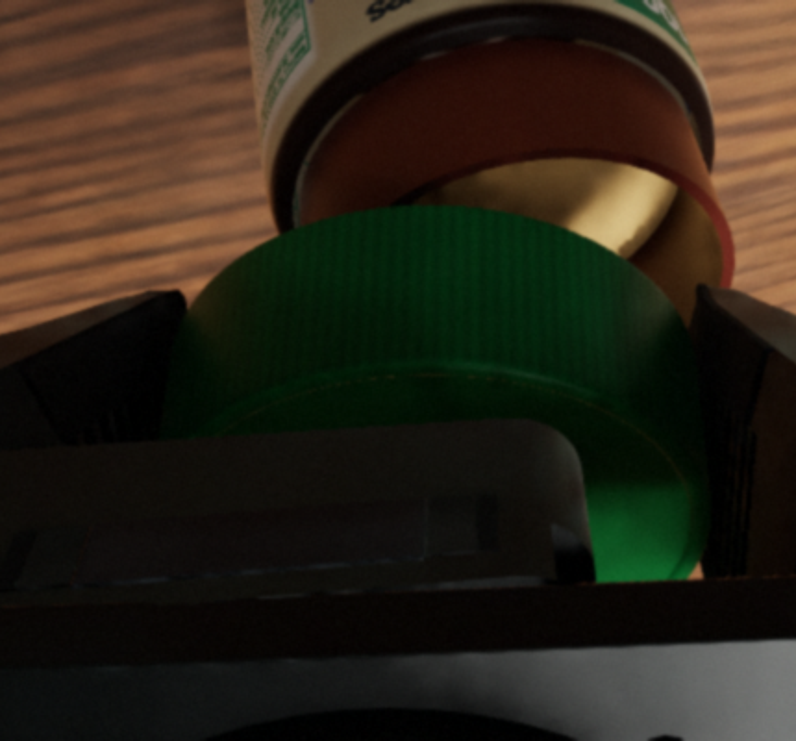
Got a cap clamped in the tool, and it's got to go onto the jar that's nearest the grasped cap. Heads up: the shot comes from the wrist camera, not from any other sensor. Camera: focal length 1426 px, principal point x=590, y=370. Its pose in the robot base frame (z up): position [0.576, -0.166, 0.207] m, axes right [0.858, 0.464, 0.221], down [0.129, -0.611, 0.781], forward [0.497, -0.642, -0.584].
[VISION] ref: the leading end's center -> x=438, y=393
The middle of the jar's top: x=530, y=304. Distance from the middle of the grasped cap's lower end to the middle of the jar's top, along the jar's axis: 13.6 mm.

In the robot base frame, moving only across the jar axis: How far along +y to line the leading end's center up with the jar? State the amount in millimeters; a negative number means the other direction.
5.3

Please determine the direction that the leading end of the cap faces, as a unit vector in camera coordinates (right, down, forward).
[-0.06, -0.77, 0.64]

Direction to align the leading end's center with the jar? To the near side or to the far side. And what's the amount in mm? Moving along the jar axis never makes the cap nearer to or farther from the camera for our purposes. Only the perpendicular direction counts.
far side, 3.2 mm

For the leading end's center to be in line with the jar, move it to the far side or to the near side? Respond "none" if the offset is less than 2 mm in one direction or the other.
far side

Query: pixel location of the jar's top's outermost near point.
x=503, y=154

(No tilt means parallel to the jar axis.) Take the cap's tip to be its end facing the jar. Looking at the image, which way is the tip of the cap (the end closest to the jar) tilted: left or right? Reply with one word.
right

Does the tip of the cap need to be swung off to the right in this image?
No.

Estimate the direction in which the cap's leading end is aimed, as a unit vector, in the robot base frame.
[0.17, 0.03, -0.98]

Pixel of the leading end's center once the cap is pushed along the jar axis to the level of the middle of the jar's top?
x=422, y=314

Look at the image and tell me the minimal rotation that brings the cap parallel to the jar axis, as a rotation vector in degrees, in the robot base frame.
[-2, 10, 0]

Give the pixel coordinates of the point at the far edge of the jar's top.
x=551, y=423

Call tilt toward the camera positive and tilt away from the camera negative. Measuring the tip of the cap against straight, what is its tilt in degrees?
-4°

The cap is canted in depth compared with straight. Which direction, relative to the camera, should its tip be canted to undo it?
Toward the camera

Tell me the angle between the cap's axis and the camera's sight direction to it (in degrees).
51 degrees

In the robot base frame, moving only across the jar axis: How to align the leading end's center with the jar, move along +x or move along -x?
+x
